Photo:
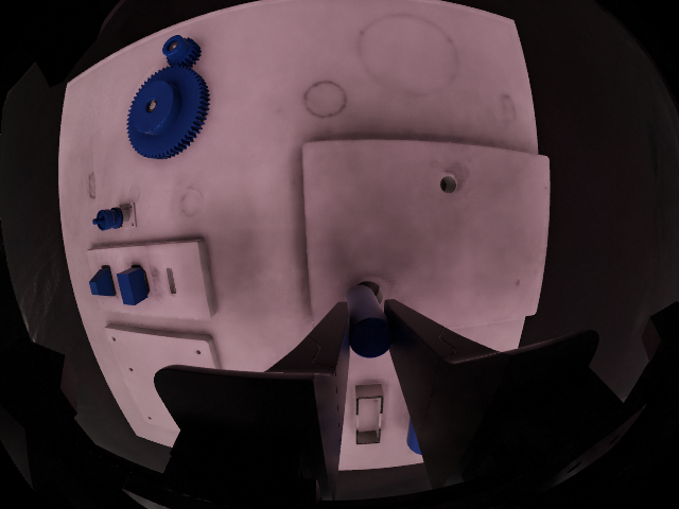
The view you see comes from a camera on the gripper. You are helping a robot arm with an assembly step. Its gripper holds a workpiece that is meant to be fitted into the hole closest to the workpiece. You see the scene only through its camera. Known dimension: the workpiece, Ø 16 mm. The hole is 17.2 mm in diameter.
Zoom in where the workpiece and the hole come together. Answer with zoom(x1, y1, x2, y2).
zoom(310, 250, 420, 360)
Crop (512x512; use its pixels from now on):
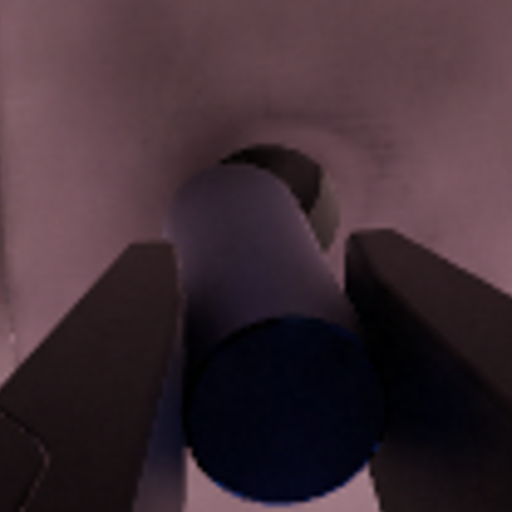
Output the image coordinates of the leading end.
(232, 230)
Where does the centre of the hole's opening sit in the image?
(265, 217)
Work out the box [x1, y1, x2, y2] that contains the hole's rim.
[191, 146, 339, 284]
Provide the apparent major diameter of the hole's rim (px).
149
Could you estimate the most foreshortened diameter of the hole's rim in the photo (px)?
137
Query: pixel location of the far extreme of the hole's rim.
(280, 283)
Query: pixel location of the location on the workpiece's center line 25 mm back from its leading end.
(254, 304)
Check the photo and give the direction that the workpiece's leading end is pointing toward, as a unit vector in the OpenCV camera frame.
[-0.01, -0.12, 0.99]
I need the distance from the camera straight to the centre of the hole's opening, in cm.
14.4 cm
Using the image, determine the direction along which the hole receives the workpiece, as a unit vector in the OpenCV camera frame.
[0.00, -0.22, 0.98]
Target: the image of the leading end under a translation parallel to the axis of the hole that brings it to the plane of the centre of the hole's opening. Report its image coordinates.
(231, 223)
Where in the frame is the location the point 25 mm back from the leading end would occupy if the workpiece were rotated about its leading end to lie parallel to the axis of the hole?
(251, 329)
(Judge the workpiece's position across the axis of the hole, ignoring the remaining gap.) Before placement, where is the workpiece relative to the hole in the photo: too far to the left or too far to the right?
It's too far to the left.
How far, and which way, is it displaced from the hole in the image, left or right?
4.0 mm left
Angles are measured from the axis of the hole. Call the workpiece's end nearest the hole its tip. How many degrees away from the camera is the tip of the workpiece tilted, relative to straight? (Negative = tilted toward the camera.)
6°
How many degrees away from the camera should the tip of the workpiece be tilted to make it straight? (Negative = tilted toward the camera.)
-6°
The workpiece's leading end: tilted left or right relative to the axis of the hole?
Left
